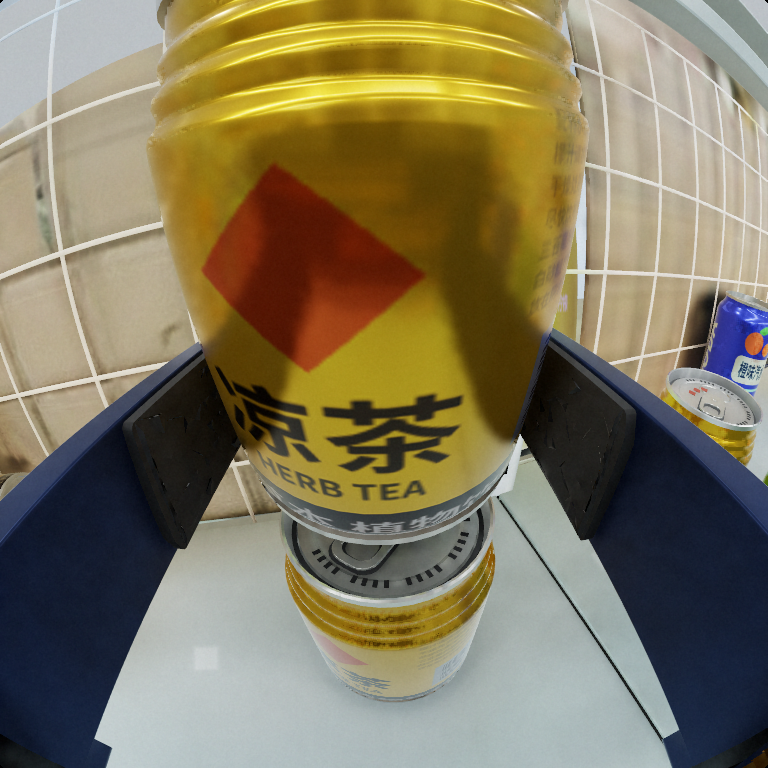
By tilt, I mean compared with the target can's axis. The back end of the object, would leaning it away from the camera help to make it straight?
Yes

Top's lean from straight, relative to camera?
13° toward the camera.

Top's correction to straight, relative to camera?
13° away from the camera.

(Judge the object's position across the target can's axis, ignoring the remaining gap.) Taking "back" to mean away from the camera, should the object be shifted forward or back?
forward

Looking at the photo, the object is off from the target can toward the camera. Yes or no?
No

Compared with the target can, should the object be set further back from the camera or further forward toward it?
Further forward
